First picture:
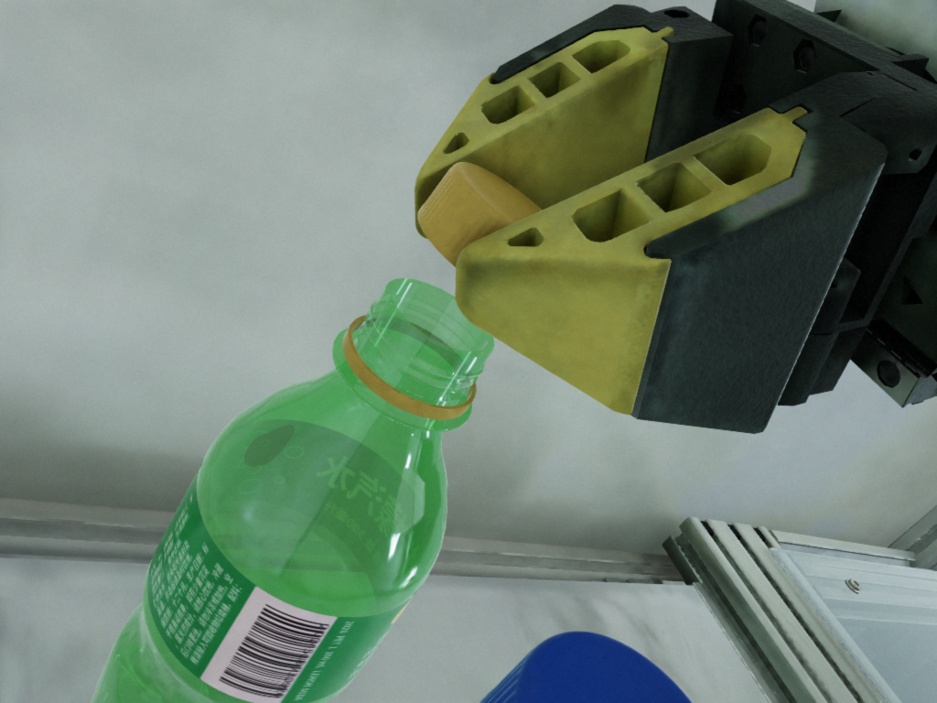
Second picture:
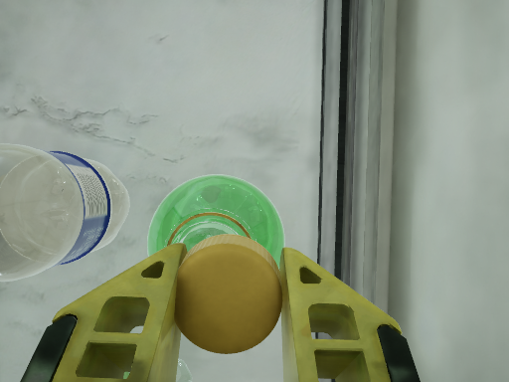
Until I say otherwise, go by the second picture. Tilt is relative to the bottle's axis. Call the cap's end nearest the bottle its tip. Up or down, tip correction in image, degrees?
Down 5°
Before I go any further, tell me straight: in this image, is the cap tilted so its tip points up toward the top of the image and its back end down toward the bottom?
Yes
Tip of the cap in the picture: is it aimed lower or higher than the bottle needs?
higher
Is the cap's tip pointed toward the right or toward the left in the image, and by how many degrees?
Toward the right, 2°
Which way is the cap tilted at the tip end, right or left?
Right
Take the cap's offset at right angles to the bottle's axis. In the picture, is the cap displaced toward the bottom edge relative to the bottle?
Yes
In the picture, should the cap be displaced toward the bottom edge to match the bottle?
No
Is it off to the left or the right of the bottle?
right
